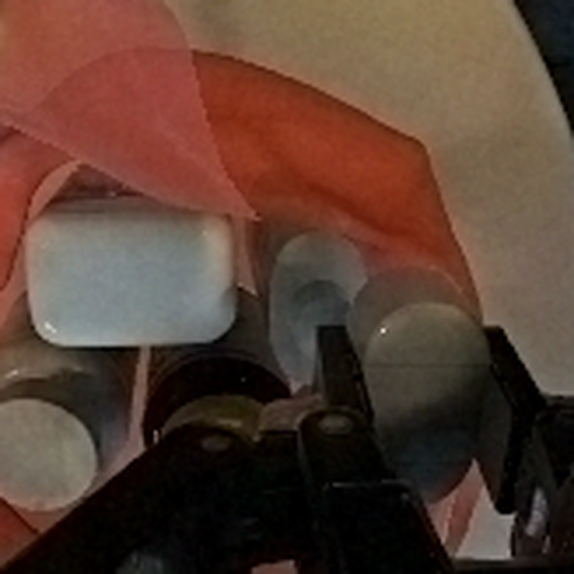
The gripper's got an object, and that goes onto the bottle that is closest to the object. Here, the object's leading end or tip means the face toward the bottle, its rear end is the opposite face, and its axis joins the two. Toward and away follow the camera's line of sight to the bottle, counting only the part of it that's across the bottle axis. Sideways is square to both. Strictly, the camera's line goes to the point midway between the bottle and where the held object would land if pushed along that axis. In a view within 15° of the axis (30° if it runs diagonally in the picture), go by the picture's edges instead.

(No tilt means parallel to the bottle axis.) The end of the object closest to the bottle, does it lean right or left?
It leans right.
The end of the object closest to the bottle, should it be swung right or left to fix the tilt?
It should be swung left.
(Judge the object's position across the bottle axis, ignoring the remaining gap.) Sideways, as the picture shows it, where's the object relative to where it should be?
Too far right
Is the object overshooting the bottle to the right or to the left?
right
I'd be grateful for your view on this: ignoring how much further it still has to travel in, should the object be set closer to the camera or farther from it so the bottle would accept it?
farther
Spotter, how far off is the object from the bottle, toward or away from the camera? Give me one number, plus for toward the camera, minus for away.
+2.8 mm
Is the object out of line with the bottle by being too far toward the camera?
Yes
